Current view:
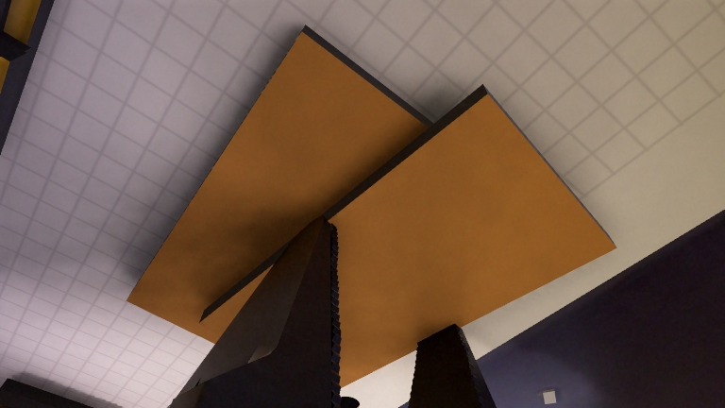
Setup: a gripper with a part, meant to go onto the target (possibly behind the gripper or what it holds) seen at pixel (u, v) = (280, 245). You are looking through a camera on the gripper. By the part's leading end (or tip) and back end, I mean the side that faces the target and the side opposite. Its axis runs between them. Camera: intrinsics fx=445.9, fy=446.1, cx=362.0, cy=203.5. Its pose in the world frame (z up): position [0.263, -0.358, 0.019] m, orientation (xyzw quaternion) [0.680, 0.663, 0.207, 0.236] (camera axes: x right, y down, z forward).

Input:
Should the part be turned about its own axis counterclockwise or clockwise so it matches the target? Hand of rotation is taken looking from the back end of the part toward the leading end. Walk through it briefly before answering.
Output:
Across its leading end, its midline runs from (261, 349) to (554, 166)
Matched to the target, that would run from (280, 359) to (535, 146)
So it's rolled about 8° clockwise
=> Counterclockwise

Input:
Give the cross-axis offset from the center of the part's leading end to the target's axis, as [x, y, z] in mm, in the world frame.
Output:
[-5.3, -16.5, 0.0]

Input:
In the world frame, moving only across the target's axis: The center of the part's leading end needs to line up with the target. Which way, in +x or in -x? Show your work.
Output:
Move right ≈ -17.1 mm, along [0.17, 0.99, 0.00]
Move away from the camera ≈ -2.5 mm, along [0.99, -0.17, 0.00]
x: -17.1 × 0.17 + -2.5 × 0.99 = -5.4 mm
=> -x

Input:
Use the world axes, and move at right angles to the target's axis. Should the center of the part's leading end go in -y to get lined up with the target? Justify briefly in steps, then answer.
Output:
Move right ≈ -17.1 mm, along [0.17, 0.99, 0.00]
Move away from the camera ≈ -2.5 mm, along [0.99, -0.17, 0.00]
y: -17.1 × 0.99 + -2.5 × -0.17 = -16.5 mm
=> Yes

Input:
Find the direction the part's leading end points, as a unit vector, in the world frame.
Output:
[0.00, -0.01, -1.00]

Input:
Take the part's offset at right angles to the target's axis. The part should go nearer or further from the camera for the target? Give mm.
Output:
Nearer, 2.5 mm.

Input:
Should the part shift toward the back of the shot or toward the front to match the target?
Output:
Toward the front
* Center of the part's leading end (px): (382, 274)
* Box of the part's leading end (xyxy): [191, 81, 607, 385]
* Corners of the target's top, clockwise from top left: (306, 25), (495, 177), (265, 368), (113, 299)
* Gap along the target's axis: 1.1 mm
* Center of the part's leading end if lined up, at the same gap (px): (278, 250)
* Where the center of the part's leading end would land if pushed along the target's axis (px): (382, 269)
